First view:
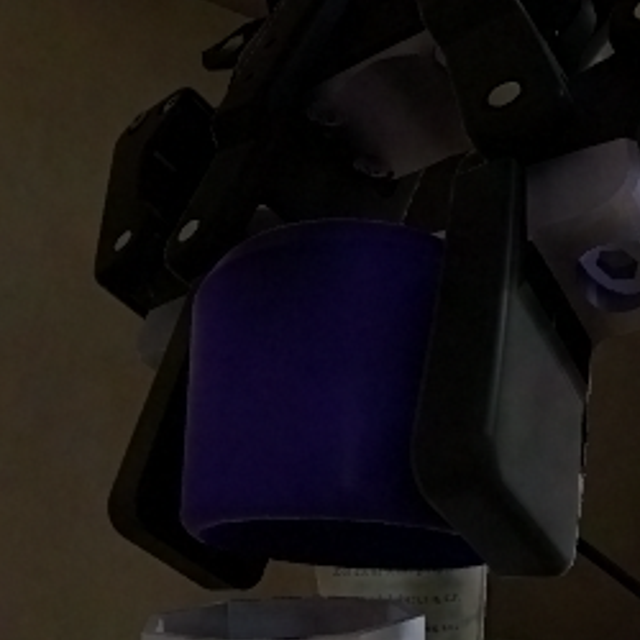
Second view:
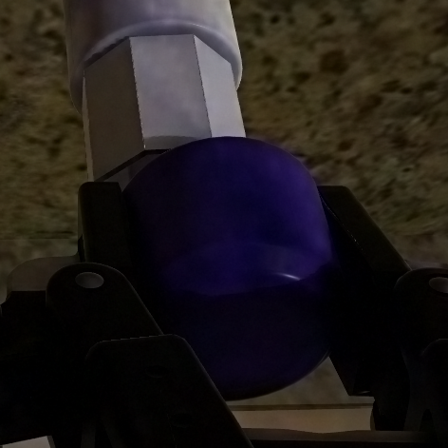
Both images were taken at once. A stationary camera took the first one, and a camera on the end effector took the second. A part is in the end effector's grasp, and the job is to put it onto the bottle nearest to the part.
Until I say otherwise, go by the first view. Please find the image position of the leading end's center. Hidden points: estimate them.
(349, 550)
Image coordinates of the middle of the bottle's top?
(279, 615)
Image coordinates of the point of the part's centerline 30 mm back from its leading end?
(355, 290)
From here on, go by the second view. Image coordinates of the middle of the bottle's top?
(170, 196)
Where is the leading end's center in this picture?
(213, 211)
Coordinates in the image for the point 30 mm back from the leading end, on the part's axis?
(240, 339)
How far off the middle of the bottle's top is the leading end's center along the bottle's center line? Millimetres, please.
6.7 mm
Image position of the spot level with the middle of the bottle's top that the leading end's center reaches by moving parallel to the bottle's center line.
(208, 181)
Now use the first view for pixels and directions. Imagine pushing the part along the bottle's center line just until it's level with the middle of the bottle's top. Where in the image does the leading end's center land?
(351, 613)
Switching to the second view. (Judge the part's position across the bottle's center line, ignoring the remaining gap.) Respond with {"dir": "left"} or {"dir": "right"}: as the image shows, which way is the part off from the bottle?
{"dir": "right"}
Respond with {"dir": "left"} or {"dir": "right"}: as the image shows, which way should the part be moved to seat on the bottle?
{"dir": "left"}
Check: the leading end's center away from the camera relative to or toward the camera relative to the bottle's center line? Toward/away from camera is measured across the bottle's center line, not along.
toward
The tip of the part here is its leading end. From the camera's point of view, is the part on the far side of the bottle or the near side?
The near side
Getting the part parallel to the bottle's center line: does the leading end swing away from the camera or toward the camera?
toward
